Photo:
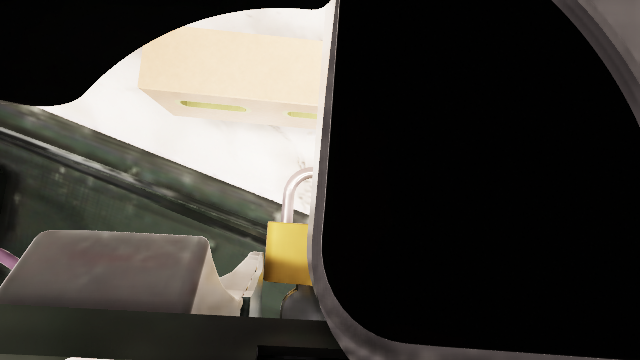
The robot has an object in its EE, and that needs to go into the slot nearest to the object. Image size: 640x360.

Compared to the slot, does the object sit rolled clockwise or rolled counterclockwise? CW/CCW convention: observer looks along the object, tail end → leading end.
Counterclockwise
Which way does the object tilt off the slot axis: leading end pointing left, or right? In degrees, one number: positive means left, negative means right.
+1
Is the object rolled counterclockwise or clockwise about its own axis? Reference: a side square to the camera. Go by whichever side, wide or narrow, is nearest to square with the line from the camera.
Counterclockwise
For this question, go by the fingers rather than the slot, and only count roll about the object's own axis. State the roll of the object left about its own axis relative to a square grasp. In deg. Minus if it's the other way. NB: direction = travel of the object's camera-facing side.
+7
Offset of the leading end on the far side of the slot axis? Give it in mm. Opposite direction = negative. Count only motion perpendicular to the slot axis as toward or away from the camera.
-11
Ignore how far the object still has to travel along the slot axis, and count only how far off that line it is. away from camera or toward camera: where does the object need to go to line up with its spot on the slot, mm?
away from camera, 11 mm
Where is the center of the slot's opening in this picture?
(319, 116)
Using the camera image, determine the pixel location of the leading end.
(314, 166)
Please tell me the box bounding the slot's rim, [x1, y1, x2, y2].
[287, 111, 351, 121]
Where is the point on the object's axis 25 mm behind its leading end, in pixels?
(310, 225)
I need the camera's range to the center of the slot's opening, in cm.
18.2 cm
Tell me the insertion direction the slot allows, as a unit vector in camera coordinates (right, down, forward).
[0.09, -0.99, 0.10]
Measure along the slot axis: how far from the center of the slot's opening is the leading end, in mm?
25 mm
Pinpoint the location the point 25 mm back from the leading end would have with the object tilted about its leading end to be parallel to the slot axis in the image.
(309, 225)
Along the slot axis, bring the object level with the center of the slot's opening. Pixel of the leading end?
(319, 110)
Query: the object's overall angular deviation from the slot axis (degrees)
1°
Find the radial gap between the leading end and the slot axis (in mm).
11 mm
